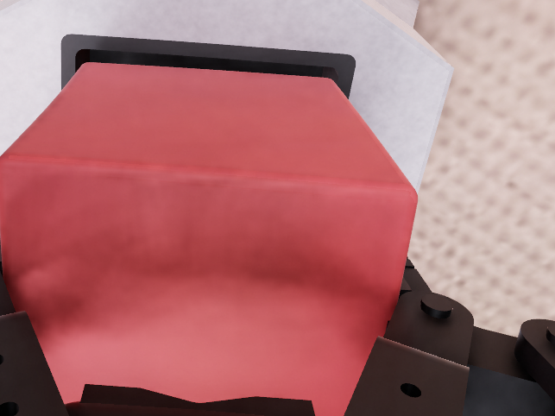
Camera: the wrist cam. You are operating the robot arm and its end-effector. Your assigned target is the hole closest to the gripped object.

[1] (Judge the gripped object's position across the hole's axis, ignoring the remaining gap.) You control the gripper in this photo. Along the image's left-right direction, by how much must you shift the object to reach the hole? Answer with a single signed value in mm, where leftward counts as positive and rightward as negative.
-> +1 mm
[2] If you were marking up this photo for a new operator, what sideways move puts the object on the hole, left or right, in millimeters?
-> Left, 1 mm
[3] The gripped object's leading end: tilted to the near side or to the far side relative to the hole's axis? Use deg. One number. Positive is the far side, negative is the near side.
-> 6
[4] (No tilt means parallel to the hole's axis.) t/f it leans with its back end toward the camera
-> true
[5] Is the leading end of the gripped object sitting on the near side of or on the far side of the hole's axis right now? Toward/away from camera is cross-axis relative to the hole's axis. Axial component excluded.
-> Near side
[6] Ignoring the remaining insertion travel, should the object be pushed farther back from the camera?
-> Yes.
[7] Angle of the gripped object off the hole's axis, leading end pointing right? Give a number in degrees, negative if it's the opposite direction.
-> -1
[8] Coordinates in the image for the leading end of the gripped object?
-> x=197, y=183
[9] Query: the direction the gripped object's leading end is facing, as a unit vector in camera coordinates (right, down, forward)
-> [0.04, -0.36, 0.93]
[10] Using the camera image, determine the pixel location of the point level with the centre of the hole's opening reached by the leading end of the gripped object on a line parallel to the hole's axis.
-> x=198, y=168
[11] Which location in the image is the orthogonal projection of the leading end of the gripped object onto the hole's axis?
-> x=194, y=188
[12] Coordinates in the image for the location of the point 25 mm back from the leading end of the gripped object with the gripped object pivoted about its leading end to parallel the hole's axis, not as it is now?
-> x=194, y=233
